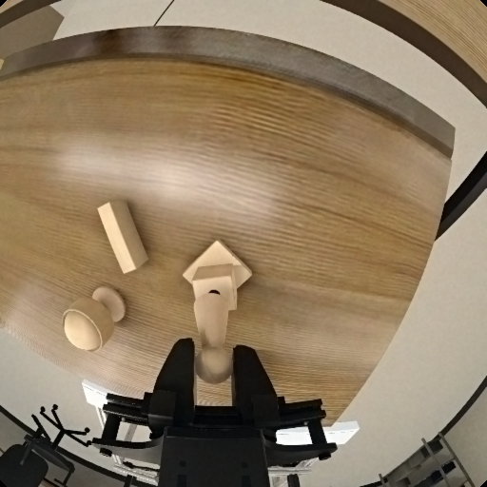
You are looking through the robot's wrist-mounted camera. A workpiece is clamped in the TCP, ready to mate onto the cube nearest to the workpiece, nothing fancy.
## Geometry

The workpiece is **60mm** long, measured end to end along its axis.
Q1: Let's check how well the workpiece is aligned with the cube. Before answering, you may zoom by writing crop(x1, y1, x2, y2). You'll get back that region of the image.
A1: crop(140, 230, 310, 400)
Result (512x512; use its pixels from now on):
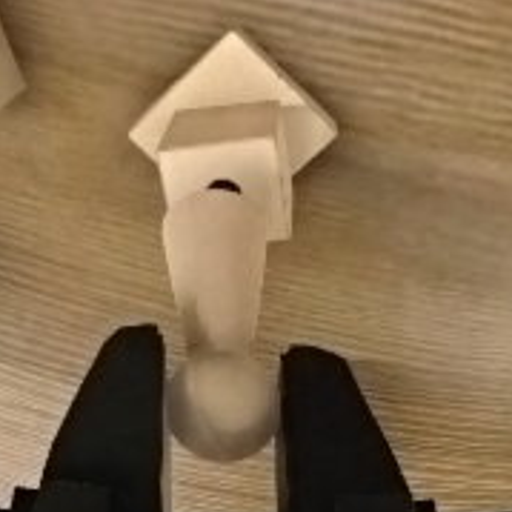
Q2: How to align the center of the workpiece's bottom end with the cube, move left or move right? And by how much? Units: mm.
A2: right, 0.1 mm
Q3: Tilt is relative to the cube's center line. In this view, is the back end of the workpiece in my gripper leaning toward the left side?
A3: No
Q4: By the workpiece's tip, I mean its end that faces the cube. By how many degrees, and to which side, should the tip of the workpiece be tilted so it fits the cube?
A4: 9° to the right
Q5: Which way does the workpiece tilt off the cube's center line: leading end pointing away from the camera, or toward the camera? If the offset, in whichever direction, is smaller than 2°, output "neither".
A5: toward
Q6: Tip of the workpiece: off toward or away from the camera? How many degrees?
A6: Toward, 8°
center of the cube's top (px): [223, 196]
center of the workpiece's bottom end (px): [215, 230]
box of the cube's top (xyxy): [153, 136, 292, 250]
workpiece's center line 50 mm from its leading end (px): [222, 406]
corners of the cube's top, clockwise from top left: [153, 148], [276, 136], [292, 240], [175, 250]
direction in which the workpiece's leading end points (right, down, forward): [-0.13, -0.40, 0.91]
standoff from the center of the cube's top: 18.5 mm
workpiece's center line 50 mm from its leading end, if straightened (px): [182, 372]
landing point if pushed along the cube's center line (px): [223, 195]
